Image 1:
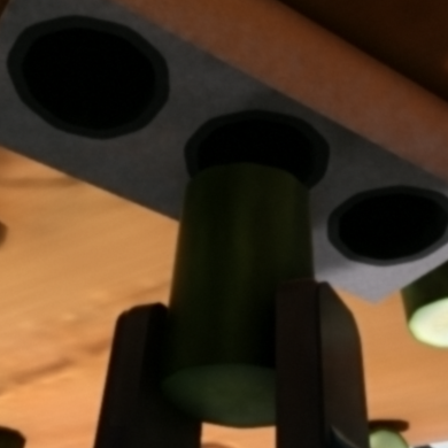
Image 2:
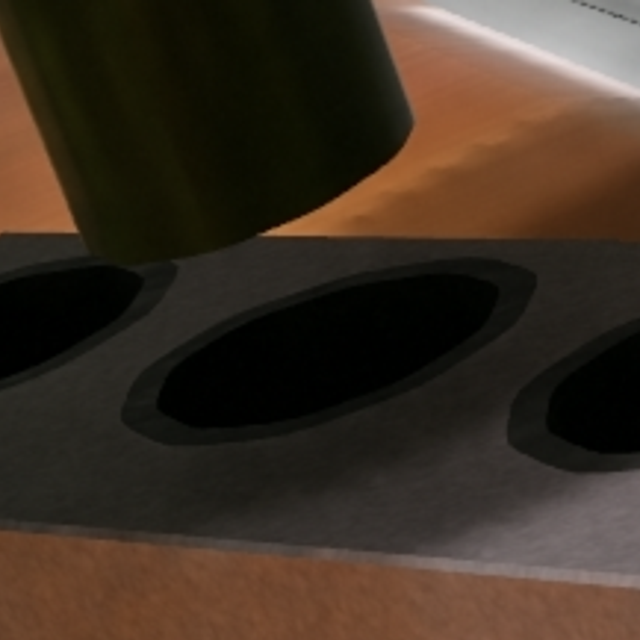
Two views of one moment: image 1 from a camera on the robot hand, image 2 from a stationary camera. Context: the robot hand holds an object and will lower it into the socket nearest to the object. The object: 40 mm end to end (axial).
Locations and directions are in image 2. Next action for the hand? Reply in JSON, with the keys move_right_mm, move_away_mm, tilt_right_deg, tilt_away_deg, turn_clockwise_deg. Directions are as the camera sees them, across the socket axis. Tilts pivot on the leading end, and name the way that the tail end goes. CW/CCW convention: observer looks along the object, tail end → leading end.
{"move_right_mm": 1.7, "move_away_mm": -2.8, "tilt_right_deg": 2, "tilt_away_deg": 1, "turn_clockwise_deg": 0}
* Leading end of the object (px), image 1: [246, 203]
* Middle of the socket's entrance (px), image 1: [256, 162]
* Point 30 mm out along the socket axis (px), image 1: [258, 276]
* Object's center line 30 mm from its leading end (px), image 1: [241, 340]
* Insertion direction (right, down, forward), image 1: [0.03, -0.65, 0.76]
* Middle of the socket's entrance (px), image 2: [325, 349]
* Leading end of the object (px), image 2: [246, 183]
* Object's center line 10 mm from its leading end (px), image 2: [201, 65]
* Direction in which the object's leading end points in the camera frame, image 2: [0.34, 0.86, 0.37]
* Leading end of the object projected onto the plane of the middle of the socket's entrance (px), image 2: [301, 345]
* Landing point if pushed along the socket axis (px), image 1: [246, 155]
